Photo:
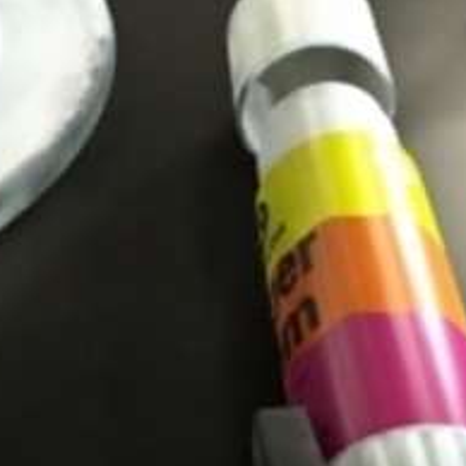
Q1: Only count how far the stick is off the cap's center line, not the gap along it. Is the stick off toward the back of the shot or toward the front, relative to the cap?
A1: Toward the back
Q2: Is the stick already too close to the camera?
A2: No
